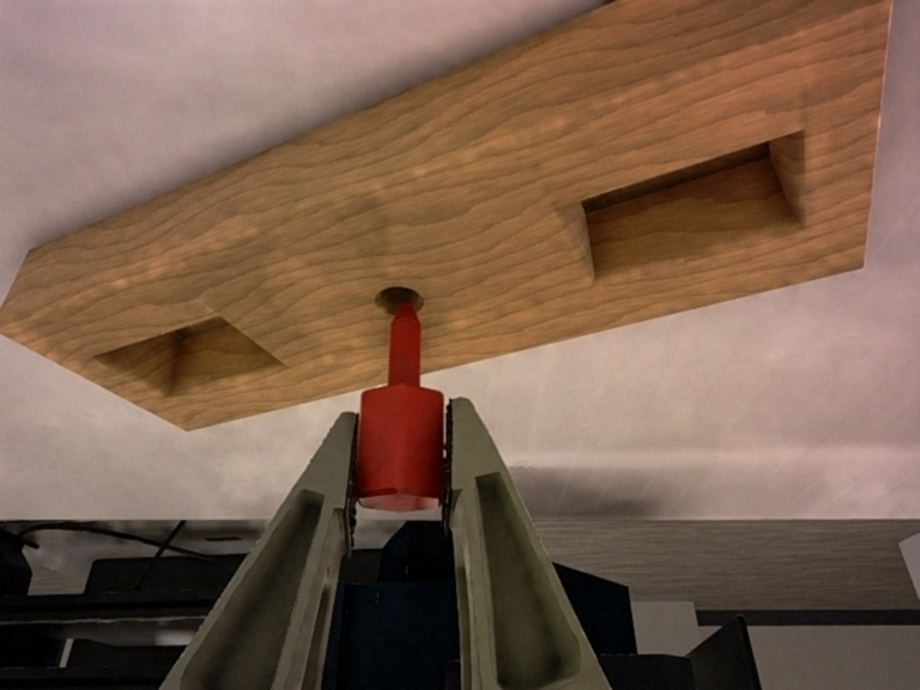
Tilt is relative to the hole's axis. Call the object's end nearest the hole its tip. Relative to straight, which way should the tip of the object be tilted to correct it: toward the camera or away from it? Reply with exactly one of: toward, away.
away
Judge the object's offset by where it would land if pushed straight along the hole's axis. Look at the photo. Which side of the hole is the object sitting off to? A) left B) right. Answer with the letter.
B
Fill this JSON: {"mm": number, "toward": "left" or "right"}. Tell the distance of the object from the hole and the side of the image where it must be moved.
{"mm": 1.7, "toward": "left"}
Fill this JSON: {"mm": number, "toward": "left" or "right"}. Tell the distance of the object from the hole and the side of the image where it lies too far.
{"mm": 1.7, "toward": "right"}
